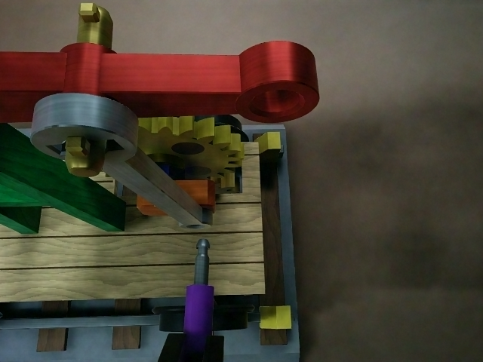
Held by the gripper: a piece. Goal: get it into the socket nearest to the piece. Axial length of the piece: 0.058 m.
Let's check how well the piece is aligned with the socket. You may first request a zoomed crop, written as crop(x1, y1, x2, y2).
crop(130, 190, 250, 310)
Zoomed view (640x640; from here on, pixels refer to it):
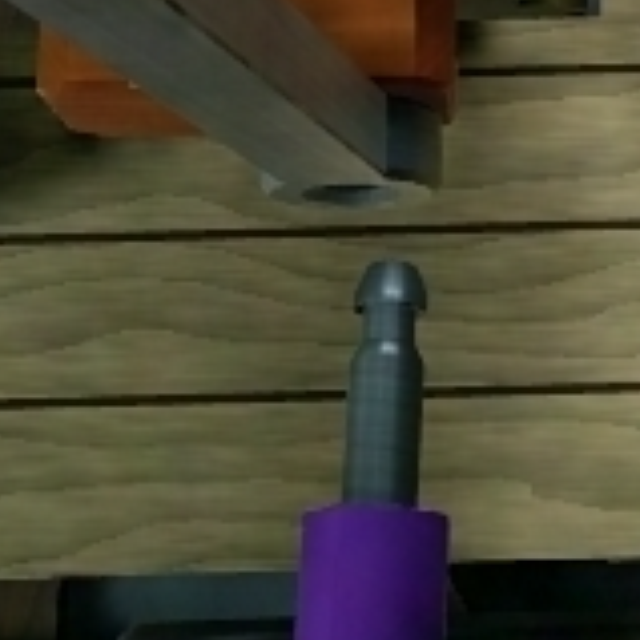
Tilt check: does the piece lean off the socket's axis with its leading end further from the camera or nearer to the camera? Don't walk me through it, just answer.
Further
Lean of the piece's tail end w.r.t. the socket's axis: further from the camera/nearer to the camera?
Nearer
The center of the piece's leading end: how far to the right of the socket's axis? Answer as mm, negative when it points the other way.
3.4
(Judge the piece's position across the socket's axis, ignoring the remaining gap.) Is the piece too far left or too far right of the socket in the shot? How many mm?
Right, 3.4 mm
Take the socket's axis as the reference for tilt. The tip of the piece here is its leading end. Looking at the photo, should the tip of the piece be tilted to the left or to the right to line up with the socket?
To the left.
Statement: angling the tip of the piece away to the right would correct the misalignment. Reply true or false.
false
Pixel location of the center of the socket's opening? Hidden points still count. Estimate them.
(351, 193)
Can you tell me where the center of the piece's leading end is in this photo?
(393, 266)
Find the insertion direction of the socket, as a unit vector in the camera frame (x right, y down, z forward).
[-0.03, -0.96, 0.29]
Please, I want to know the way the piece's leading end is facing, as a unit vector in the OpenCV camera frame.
[0.02, -0.92, 0.40]
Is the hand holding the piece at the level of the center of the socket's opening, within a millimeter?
No
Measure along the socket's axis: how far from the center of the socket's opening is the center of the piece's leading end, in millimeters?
6.4 mm
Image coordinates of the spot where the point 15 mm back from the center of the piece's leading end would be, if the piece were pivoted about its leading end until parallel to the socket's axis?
(393, 456)
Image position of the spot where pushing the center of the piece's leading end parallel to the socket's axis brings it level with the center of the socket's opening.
(393, 189)
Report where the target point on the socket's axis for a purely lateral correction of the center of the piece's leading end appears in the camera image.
(350, 270)
